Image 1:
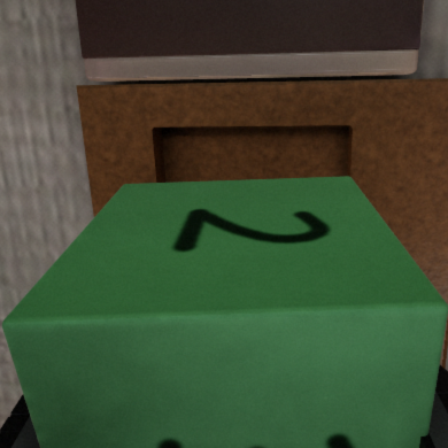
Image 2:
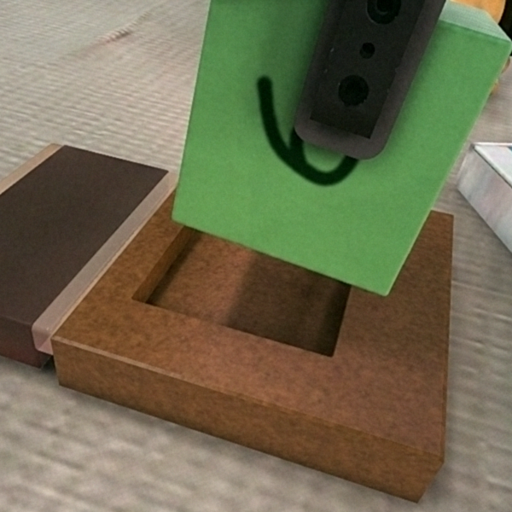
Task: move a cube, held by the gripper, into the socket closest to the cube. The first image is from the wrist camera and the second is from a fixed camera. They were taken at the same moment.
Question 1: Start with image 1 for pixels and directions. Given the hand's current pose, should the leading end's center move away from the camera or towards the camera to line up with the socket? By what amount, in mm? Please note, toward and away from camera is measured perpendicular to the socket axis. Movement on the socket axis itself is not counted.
10.1 mm towards
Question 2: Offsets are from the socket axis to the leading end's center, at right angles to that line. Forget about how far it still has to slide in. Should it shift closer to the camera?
Yes
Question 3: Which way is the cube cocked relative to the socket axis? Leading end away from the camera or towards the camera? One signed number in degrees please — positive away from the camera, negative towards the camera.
-4
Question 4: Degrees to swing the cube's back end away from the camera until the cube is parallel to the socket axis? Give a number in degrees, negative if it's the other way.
-4
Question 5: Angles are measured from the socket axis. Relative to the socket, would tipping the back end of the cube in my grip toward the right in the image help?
No
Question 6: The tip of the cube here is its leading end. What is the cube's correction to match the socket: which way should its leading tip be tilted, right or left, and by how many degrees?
Right, 8 degrees
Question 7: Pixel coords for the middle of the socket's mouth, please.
(252, 222)
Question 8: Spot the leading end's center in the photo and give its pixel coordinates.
(242, 277)
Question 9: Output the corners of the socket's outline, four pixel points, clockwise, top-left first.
(151, 127), (352, 125), (345, 309), (167, 304)
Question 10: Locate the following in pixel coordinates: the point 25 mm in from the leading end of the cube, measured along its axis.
(241, 326)
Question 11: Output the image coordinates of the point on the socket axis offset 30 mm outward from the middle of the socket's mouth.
(241, 251)
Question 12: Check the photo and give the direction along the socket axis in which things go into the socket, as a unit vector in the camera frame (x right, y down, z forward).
[0.08, -0.28, 0.96]
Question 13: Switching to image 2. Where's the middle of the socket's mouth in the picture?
(257, 267)
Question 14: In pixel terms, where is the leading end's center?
(297, 214)
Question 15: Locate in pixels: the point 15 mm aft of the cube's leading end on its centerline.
(311, 171)
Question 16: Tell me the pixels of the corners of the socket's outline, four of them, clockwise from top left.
(202, 200), (363, 241), (333, 358), (130, 299)
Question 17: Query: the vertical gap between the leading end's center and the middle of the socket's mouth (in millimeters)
26.0
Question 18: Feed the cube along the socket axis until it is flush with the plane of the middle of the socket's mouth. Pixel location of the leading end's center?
(284, 275)
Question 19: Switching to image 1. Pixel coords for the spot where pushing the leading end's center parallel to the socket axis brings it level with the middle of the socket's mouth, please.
(252, 249)
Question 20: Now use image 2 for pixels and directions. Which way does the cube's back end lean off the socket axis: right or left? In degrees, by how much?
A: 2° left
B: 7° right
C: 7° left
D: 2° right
B
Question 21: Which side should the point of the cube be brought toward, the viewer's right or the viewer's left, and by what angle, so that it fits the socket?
The viewer's right, 7°
